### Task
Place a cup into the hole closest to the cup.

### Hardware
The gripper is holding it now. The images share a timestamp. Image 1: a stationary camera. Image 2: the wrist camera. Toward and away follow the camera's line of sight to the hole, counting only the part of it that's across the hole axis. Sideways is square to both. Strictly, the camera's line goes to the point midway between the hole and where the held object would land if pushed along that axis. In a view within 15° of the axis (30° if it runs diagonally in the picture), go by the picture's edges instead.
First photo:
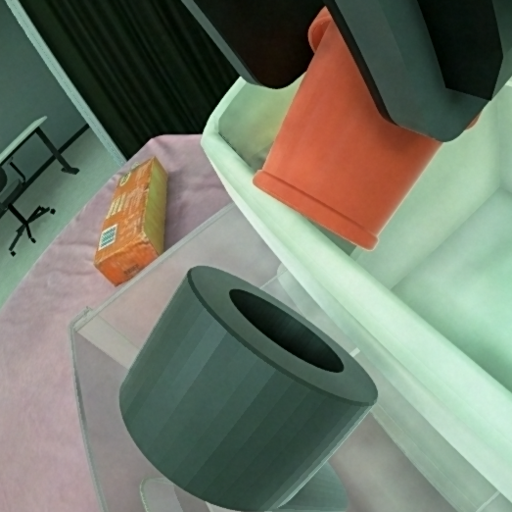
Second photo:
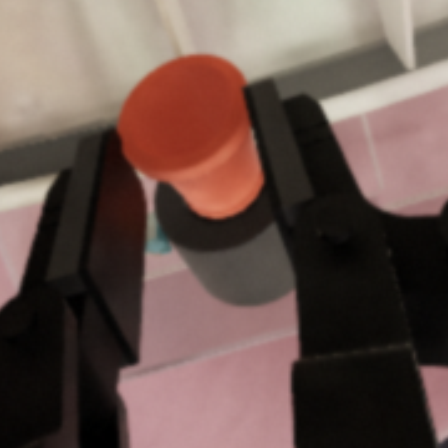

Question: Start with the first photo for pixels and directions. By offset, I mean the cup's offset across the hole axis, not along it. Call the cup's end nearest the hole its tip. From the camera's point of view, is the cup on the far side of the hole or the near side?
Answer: The near side
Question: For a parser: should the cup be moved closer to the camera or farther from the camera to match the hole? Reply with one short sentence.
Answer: It should be moved farther from the camera.
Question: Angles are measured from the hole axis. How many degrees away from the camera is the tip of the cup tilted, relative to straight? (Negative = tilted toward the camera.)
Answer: 6°
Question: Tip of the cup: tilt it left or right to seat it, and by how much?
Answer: Left by 4°
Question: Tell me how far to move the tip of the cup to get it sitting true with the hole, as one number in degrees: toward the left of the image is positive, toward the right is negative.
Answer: 4°
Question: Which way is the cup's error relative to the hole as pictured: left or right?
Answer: Left
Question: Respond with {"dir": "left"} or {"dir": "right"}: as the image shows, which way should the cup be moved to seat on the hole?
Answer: {"dir": "right"}
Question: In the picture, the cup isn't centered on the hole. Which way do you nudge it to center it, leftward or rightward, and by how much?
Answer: Rightward, 7.5 mm
